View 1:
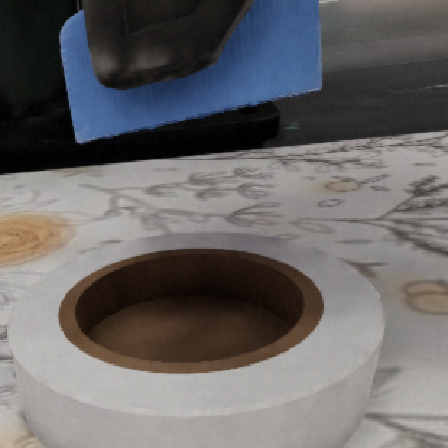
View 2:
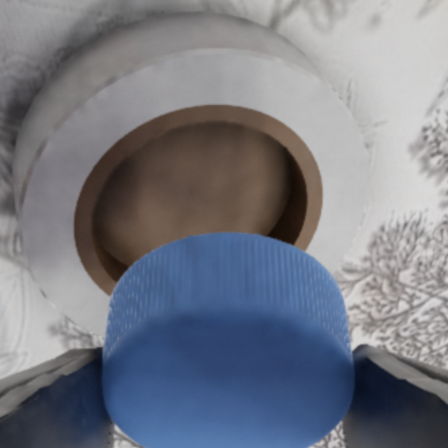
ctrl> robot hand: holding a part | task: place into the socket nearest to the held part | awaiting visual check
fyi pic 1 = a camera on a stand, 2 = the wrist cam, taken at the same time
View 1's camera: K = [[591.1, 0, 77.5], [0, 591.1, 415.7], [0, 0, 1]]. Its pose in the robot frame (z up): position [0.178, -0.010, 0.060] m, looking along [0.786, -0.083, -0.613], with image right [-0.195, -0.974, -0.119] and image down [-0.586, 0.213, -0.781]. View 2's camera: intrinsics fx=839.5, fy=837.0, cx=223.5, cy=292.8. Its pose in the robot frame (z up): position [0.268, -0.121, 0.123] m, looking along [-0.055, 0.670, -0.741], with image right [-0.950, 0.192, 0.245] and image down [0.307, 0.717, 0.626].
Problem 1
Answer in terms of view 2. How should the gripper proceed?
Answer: Tilt the part's tail end 14° to the right, pivoting on its leading end. Move the part 2.0 mm to the right and 2.3 mm further from the camera. Then push it straight in.

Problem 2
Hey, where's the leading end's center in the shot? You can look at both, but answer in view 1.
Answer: (193, 119)

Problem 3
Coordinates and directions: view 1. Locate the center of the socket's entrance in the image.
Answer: (185, 300)

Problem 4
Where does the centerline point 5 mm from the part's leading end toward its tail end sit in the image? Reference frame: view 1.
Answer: (189, 77)

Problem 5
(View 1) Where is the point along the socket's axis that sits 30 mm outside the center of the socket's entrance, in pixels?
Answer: (183, 91)

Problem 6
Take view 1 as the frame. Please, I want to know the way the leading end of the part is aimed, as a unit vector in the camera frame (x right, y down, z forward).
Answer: [0.20, 0.89, 0.40]

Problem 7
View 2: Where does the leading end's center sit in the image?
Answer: (226, 319)

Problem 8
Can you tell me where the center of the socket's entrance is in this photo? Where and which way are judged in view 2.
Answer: (202, 220)

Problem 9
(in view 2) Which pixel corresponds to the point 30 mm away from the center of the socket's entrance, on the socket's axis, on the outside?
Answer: (252, 344)

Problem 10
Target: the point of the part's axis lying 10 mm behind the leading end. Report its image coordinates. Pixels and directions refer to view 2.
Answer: (227, 376)

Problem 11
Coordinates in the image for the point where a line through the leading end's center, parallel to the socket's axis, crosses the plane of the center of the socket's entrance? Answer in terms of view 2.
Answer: (186, 214)

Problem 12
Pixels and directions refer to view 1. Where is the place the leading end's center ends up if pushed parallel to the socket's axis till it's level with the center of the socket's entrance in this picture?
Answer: (193, 292)

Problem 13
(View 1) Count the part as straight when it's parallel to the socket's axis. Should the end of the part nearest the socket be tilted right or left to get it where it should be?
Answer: left
